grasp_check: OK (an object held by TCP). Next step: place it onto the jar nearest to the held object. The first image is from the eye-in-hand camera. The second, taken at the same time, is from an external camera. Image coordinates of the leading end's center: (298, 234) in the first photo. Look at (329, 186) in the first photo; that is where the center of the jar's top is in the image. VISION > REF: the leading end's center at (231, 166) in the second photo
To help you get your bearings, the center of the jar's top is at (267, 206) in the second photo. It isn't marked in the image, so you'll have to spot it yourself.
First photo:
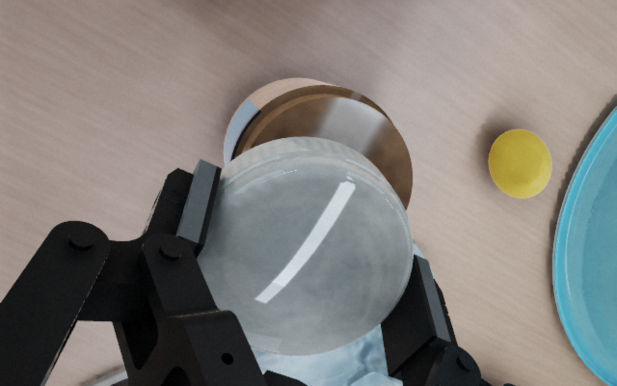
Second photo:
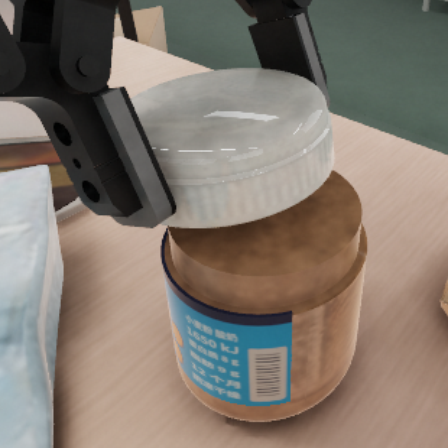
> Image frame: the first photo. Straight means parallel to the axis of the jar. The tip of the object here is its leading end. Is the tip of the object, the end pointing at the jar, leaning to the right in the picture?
Yes
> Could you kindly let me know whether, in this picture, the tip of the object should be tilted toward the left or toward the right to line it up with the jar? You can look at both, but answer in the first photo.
The tip should be tilted toward the left.
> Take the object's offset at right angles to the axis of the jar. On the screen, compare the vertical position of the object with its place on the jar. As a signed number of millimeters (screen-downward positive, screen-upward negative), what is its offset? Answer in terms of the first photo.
+14.7 mm
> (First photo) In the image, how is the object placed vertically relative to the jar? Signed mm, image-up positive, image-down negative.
-14.7 mm
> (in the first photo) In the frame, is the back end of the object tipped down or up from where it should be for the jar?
down
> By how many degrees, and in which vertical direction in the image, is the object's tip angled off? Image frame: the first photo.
8° up
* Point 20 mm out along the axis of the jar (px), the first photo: (344, 203)
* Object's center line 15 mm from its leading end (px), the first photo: (303, 256)
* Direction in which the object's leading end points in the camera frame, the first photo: [-0.13, -0.40, 0.91]
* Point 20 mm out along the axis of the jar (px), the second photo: (267, 155)
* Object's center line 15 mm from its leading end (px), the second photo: (224, 127)
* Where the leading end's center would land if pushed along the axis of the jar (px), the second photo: (232, 180)
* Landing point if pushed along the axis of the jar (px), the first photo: (295, 228)
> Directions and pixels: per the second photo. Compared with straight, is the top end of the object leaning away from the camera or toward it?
Away
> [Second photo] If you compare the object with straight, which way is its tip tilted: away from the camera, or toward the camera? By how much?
Toward the camera, 5 degrees
